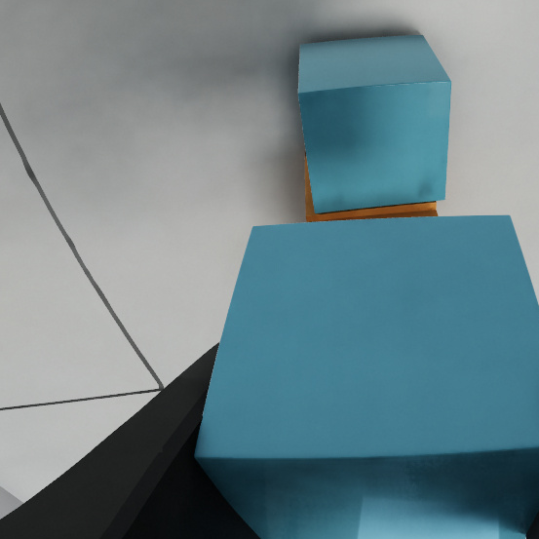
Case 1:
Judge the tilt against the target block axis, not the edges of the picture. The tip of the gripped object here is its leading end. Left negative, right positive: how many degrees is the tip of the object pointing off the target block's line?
6°
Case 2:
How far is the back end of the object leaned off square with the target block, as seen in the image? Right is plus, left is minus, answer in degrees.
-6°
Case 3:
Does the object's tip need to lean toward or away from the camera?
It needs to lean toward the camera.
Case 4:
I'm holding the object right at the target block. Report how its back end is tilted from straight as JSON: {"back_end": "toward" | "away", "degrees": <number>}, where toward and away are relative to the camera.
{"back_end": "toward", "degrees": 4}
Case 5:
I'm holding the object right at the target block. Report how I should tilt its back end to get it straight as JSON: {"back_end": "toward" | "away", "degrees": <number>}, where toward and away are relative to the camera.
{"back_end": "away", "degrees": 4}
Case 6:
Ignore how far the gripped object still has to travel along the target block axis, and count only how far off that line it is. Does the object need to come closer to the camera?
No.
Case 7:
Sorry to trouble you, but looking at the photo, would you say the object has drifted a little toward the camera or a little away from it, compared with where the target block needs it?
toward
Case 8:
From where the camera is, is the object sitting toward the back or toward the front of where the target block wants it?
front
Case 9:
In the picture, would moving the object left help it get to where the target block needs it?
No
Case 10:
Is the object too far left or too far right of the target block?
left
